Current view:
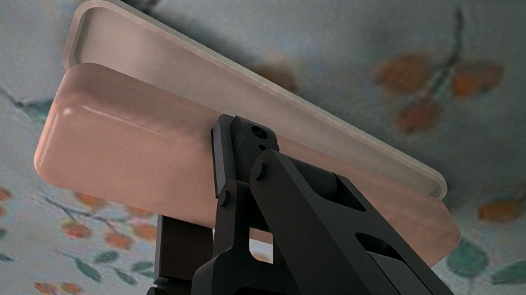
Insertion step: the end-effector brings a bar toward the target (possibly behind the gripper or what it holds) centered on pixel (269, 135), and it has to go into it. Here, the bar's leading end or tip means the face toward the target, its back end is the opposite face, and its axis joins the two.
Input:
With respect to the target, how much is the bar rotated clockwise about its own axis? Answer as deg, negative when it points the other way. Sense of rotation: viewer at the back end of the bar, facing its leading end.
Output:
1
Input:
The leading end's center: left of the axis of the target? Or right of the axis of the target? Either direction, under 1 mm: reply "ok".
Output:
Right
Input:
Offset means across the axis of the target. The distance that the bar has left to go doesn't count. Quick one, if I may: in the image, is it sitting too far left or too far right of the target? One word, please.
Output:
right
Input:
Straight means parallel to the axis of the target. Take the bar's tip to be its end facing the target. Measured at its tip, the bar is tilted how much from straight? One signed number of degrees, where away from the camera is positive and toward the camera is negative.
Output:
+4°
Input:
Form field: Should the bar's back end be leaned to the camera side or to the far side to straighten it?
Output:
The back end should be leaned 4° to the far side.
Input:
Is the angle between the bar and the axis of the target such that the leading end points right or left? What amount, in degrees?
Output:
Left, 13°
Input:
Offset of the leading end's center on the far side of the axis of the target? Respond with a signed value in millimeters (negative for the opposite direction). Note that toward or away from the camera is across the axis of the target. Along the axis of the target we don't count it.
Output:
4.7
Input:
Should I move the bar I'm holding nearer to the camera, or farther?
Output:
I should move it nearer.
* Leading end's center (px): [276, 177]
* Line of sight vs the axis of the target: 42°
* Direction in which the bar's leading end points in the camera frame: [-0.12, -0.65, 0.75]
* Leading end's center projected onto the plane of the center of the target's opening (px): [279, 143]
